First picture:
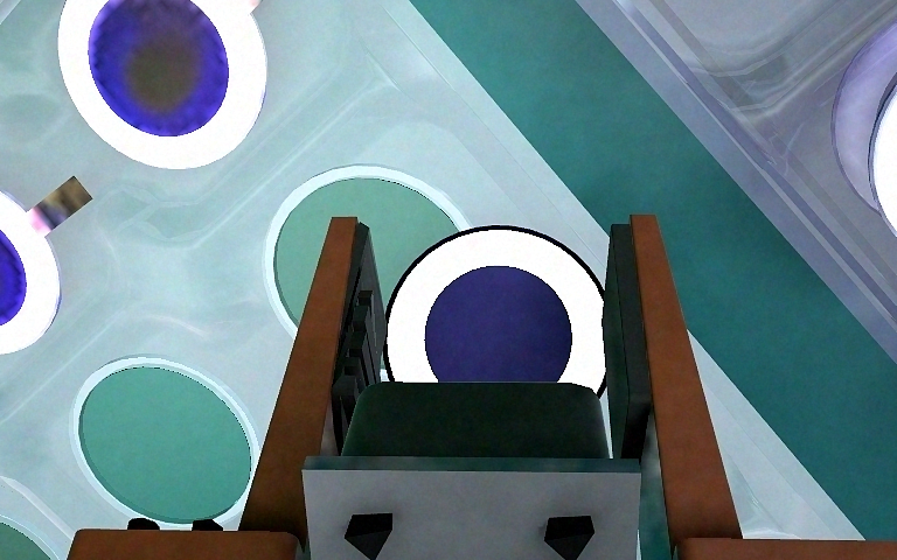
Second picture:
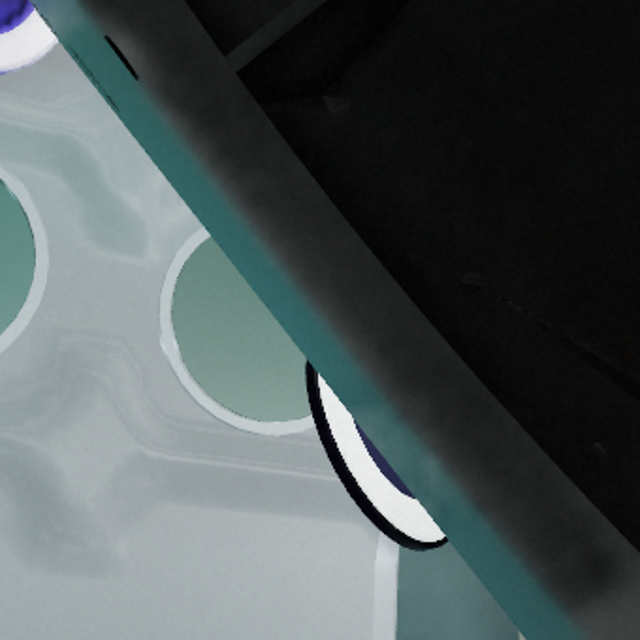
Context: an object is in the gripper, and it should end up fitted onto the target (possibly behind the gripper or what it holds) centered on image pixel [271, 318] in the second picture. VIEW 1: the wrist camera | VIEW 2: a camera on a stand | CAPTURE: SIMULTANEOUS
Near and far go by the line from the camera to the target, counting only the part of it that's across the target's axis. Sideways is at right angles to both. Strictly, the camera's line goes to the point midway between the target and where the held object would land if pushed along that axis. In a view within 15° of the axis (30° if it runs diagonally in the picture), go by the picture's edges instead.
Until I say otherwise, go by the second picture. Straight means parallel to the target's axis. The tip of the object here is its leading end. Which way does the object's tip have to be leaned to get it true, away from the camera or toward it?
Away
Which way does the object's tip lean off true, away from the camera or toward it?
Toward
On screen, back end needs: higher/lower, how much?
Lower, 9°
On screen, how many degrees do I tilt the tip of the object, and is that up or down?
9°, up
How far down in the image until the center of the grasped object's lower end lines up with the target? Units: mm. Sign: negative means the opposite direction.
-27
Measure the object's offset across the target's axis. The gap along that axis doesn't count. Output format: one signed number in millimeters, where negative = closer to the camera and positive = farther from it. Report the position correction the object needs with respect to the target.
-7
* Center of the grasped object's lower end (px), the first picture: [498, 339]
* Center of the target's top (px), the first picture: [372, 277]
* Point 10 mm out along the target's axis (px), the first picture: [359, 297]
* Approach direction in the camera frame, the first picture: [0.17, -0.38, 0.91]
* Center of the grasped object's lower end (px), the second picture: [381, 432]
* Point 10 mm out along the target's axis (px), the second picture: [291, 307]
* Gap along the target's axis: 15 mm
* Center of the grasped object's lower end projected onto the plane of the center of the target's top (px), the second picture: [343, 437]
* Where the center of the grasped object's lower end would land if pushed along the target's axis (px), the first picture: [507, 307]
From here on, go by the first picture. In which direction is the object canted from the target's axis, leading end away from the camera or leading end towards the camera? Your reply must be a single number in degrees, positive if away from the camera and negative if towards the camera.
34
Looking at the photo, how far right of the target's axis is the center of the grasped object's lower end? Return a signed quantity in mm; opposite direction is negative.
27
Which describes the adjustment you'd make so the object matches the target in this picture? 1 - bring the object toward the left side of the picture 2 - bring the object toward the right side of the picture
1
